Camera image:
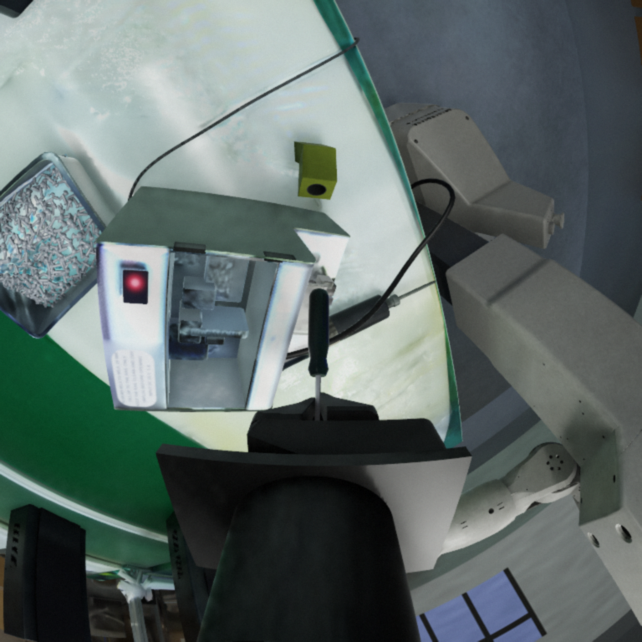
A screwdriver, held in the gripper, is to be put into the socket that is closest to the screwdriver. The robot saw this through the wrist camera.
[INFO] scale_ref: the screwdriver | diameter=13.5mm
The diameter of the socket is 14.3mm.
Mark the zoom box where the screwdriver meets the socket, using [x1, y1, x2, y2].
[180, 120, 430, 370]
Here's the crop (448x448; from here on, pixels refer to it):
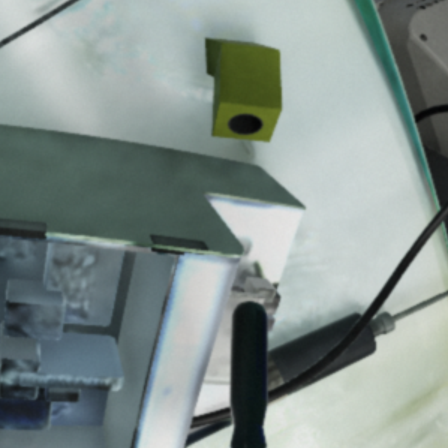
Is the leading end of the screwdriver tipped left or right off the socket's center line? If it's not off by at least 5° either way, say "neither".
neither
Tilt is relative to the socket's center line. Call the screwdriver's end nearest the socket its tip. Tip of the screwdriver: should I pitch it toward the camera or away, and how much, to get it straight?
Toward, 9°
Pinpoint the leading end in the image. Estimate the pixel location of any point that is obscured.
(249, 305)
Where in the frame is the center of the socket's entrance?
(245, 124)
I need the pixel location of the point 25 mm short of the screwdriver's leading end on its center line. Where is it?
(249, 365)
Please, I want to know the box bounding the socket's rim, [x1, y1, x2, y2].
[229, 114, 261, 133]
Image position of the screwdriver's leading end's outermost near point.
(249, 297)
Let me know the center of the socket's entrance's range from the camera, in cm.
26.6 cm
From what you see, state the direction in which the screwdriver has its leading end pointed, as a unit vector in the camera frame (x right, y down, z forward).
[0.01, -0.91, 0.40]
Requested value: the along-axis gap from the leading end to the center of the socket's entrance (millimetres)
87.0
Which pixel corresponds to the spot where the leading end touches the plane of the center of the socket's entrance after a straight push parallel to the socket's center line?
(249, 124)
